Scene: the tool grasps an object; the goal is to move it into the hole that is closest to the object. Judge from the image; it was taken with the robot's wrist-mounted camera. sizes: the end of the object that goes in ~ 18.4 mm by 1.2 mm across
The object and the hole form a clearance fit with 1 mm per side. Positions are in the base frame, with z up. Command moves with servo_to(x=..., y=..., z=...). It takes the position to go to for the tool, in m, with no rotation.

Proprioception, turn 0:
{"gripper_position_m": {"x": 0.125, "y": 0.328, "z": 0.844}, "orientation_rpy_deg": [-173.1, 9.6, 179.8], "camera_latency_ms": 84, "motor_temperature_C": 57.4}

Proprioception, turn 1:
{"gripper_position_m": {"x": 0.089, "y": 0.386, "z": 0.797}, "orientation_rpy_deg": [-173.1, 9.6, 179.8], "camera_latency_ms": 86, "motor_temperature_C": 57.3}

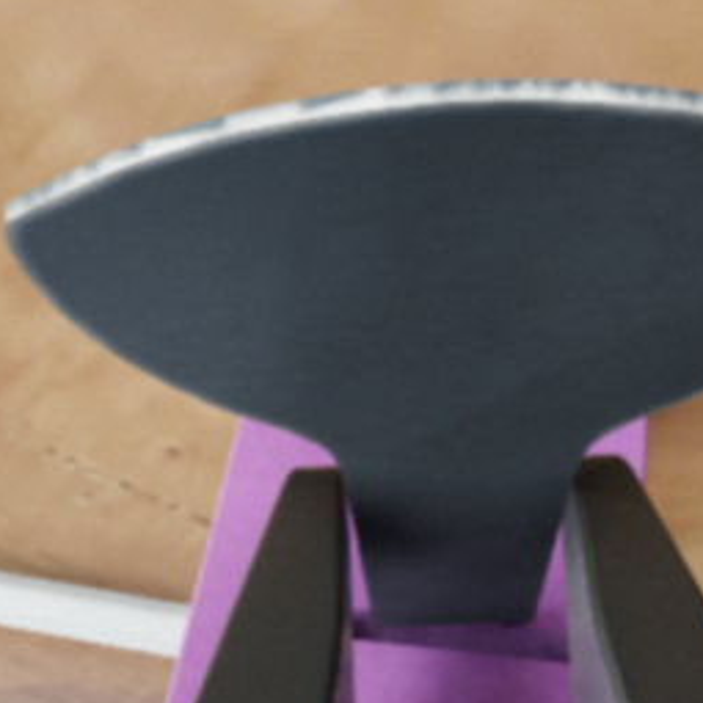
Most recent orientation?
[-173.1, 9.6, 179.8]
